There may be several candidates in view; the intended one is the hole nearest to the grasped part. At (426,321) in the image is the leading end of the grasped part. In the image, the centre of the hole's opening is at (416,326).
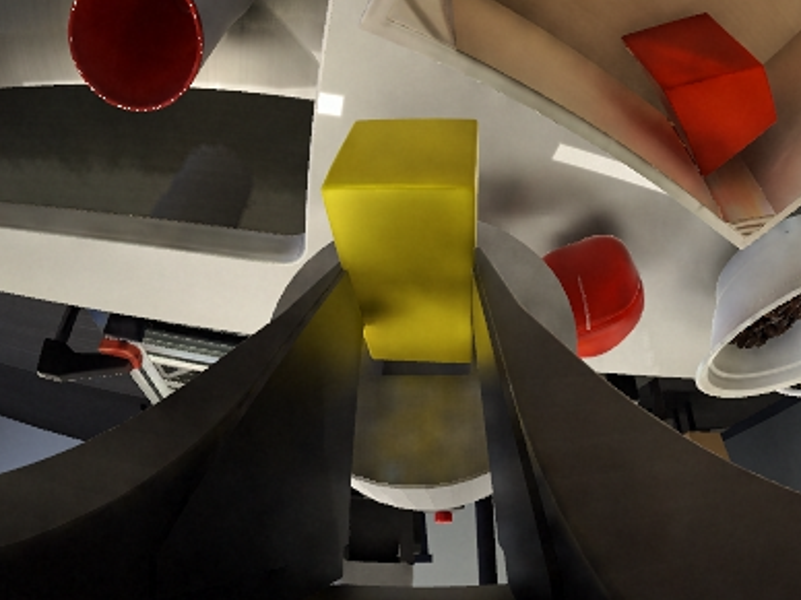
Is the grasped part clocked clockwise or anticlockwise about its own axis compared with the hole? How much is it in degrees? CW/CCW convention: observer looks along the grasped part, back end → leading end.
4° clockwise
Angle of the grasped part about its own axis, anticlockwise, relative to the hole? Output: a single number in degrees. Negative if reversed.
-4
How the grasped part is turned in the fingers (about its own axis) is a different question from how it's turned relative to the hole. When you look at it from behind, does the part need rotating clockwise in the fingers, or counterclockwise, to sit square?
counterclockwise
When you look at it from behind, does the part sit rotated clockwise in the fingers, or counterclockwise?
clockwise
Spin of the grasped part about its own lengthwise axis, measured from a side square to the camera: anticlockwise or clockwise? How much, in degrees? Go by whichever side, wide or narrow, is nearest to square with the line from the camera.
13° clockwise
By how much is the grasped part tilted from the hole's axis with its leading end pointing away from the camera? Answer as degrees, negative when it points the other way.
-5
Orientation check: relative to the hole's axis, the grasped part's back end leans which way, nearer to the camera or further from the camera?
further
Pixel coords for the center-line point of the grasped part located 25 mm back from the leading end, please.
(418,264)
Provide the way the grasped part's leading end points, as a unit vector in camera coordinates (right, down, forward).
[0.01, 0.62, 0.78]
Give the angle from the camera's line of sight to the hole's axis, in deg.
31
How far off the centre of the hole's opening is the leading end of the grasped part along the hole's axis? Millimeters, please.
3 mm
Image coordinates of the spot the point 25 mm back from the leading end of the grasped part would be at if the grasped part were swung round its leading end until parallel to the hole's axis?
(418,270)
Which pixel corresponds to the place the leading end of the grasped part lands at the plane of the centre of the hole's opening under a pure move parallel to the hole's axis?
(426,325)
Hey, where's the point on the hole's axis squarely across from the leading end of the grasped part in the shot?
(415,322)
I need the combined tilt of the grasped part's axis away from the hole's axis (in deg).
5
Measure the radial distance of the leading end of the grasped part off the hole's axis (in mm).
3
